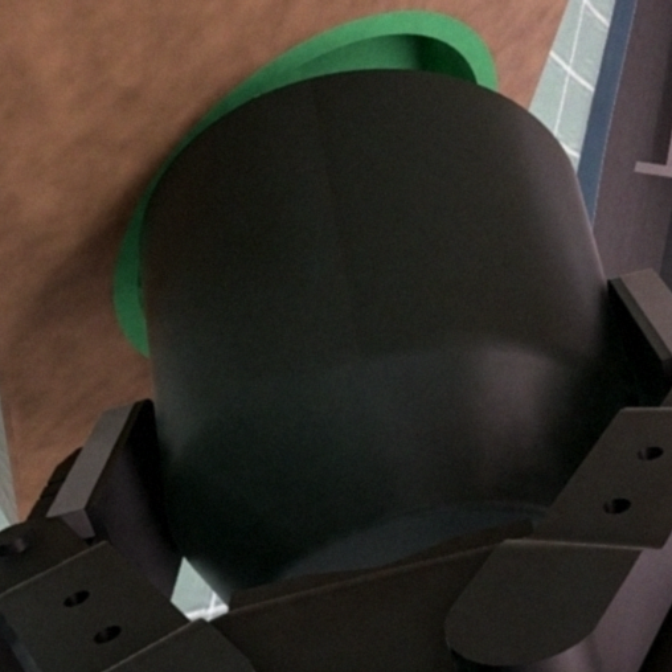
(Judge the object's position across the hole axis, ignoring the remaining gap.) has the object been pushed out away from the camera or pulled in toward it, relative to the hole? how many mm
pulled in toward the camera, 12.2 mm

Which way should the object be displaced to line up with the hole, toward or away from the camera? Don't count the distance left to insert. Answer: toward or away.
away

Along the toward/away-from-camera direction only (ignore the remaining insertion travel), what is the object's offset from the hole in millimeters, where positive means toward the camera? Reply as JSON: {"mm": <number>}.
{"mm": 12.2}

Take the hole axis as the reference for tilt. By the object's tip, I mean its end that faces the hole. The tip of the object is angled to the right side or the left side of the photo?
It is angled to the right side.

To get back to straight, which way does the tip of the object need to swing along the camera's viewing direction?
Toward the camera

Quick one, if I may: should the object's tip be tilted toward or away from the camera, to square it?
Toward

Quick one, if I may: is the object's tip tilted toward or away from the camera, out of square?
Away
